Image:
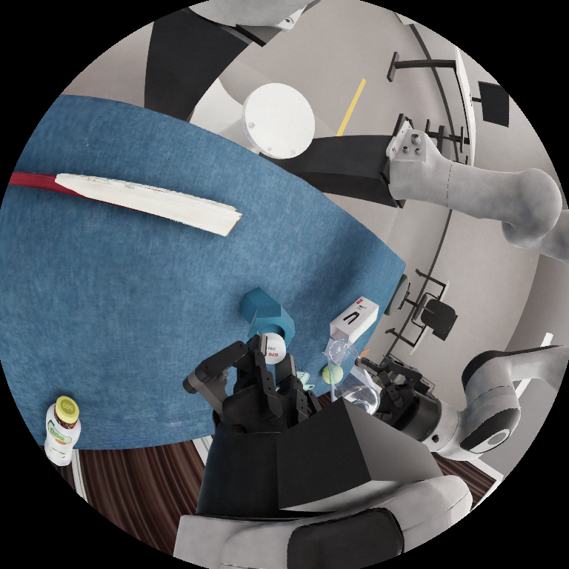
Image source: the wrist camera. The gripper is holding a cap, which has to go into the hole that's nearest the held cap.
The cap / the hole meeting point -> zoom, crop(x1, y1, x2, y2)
crop(230, 260, 330, 360)
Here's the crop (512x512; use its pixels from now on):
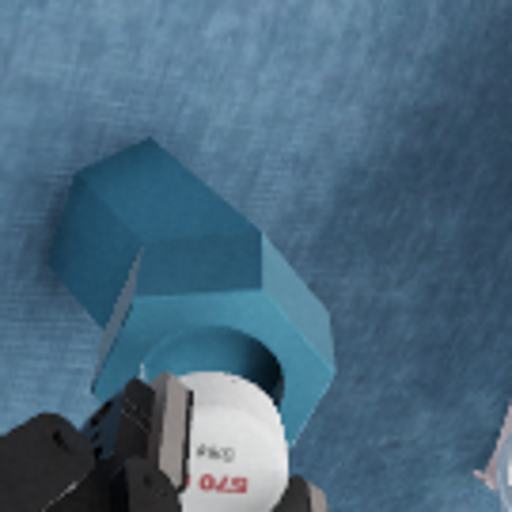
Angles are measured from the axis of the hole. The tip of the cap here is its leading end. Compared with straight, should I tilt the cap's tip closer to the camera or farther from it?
Closer to the camera.
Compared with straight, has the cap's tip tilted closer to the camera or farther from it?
Farther from the camera.
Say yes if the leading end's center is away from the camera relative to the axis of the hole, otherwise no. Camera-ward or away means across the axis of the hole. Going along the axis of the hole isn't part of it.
No
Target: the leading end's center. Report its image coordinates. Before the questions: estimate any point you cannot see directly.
(210, 434)
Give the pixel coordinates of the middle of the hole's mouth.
(211, 385)
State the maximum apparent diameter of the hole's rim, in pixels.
145
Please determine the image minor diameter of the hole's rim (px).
114
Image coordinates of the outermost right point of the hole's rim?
(284, 389)
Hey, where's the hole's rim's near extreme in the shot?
(215, 325)
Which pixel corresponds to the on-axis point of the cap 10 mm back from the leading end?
(209, 458)
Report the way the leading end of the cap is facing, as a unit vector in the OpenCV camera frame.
[-0.06, -0.25, 0.97]
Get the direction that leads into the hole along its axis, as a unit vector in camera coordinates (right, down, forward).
[-0.03, -0.38, 0.93]
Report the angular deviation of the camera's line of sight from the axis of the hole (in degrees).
37
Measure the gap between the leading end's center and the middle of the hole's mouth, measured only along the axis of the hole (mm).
20.9
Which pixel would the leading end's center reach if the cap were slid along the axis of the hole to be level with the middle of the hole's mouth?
(212, 379)
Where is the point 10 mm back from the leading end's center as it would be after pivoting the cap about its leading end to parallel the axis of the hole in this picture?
(208, 463)
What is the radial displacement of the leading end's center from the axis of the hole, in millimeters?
1.9
